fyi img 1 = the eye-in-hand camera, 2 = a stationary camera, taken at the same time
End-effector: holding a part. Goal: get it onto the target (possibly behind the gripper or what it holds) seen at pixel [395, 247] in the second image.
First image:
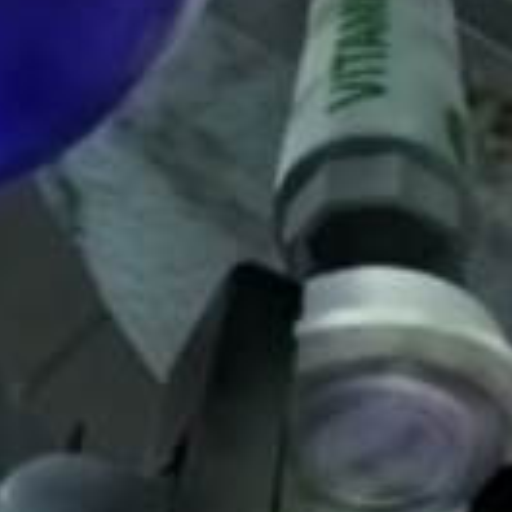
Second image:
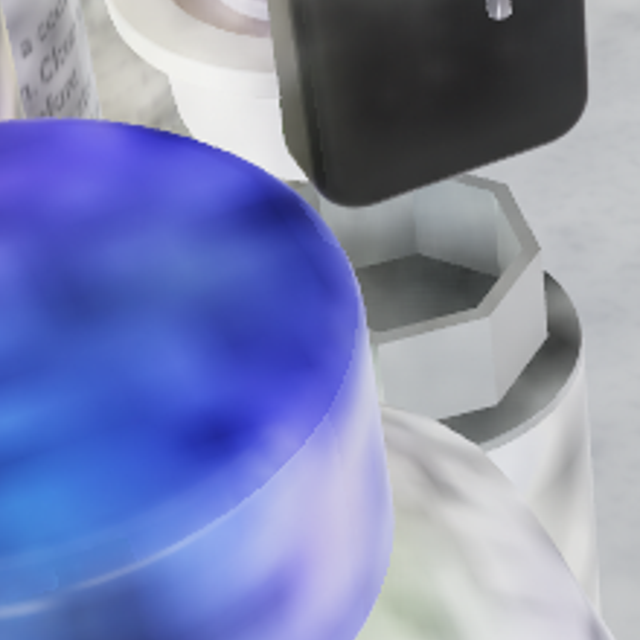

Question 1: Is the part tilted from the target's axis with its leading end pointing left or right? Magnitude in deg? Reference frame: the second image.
4° right
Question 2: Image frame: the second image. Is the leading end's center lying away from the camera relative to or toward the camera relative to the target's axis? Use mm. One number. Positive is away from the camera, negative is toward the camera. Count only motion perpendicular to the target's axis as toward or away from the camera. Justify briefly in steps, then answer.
The second image: leading end at (358, 65), target at (395, 247)
The first image: leading end at (375, 372), target at (374, 270)
Let g be the gap along the axis, d the offset away from the second image's camera, and s the offset to the right in the second image
s ≈ -1.2 mm
In the second image it looks 14.3 mm out along the axis: 0.77 g + 0.63 d = 14.3
In the first image it looks 0.3 mm across the axis (right is positive): 0.67 d - 0.74 s = 0.3
Solving: g = 19.3 mm, d = -0.9 mm
Final answer: -0.9
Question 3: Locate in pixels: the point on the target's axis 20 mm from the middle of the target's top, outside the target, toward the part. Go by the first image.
(372, 386)
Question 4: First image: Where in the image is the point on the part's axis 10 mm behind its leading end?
(378, 437)
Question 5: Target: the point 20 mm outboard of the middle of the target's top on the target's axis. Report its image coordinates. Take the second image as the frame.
(372, 48)
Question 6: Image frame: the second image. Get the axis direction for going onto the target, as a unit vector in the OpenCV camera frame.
[0.11, 0.79, 0.60]
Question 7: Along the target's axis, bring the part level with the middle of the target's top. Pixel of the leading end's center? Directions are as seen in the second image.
(381, 256)
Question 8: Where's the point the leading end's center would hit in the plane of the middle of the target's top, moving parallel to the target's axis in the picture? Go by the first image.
(377, 261)
